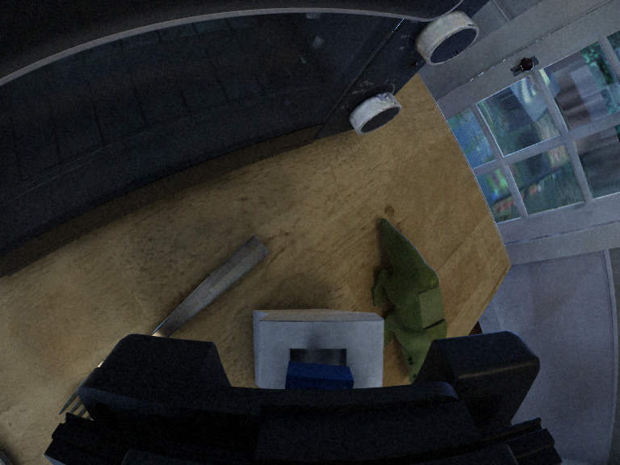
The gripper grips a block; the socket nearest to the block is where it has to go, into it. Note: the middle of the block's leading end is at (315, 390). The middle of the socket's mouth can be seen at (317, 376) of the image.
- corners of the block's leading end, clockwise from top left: (288, 360), (349, 366), (341, 416), (283, 411)
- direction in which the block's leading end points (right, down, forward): [0.00, 0.05, 1.00]
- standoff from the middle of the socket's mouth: 7.5 mm
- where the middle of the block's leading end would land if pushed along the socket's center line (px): (316, 385)

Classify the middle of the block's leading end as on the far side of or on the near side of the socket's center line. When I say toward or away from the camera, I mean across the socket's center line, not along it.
far side

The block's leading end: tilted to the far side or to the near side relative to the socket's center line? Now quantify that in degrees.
near side, 5°

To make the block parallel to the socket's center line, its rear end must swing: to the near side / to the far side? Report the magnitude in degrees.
near side, 5°

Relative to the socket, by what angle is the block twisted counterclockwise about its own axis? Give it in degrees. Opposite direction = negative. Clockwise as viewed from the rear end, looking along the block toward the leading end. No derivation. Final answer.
-7

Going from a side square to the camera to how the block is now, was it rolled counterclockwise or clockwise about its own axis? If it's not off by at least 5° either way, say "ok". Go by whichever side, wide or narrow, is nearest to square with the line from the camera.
clockwise
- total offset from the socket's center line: 5.6 mm
